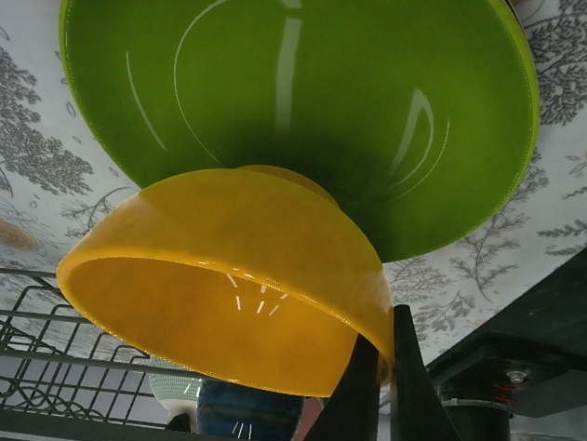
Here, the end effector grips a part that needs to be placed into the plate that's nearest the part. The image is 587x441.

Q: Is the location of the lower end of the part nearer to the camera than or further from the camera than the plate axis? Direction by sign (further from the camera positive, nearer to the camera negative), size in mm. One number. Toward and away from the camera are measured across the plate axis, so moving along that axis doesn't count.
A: 33
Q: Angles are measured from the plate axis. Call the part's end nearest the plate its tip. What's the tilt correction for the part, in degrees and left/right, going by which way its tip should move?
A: 5° left
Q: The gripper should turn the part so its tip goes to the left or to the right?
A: So the tip goes to the left.
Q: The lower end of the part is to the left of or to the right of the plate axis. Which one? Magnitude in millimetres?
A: Left, 2 mm
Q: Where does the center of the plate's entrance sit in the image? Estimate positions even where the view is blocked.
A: [301, 152]
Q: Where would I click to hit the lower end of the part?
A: [282, 210]
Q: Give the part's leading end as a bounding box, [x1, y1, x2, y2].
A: [218, 162, 344, 247]
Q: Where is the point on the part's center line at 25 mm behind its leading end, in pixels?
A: [263, 260]
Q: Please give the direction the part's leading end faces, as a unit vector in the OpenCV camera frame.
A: [0.19, -0.84, 0.51]
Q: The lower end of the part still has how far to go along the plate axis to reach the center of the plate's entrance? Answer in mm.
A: 2 mm
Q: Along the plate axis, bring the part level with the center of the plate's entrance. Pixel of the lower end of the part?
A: [283, 205]
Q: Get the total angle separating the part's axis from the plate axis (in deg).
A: 5°
